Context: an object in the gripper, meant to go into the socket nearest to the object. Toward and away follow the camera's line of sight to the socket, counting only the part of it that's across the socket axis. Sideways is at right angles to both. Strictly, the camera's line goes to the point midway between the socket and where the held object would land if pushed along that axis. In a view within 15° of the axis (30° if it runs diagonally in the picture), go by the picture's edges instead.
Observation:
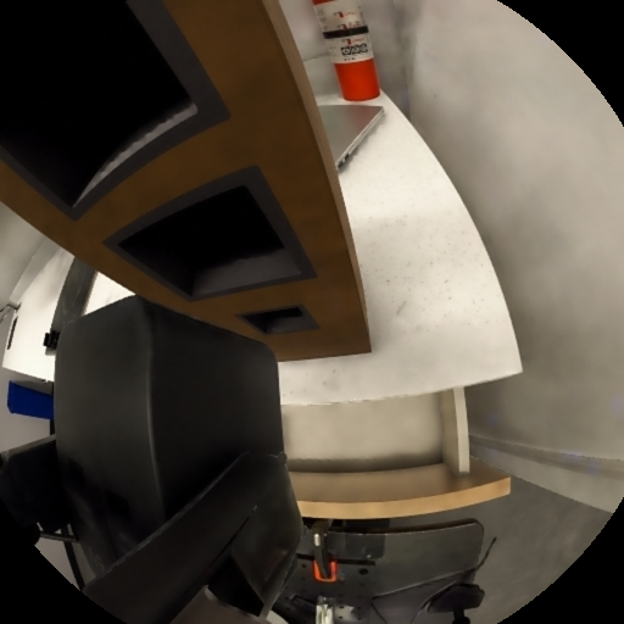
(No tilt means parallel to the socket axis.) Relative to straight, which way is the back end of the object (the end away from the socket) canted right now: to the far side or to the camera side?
Far side
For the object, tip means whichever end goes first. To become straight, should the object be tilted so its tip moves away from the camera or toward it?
It should be tilted so its tip moves away from the camera.
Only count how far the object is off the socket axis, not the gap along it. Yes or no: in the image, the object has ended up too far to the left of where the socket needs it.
Yes
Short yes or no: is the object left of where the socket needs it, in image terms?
Yes
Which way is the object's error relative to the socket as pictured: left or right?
Left
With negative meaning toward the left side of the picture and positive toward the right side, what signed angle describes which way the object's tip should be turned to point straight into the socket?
+5°
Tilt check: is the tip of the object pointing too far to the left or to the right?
left
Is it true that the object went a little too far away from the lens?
No
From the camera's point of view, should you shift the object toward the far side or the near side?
The far side
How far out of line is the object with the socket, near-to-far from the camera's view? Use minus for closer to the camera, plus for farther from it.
-5 mm
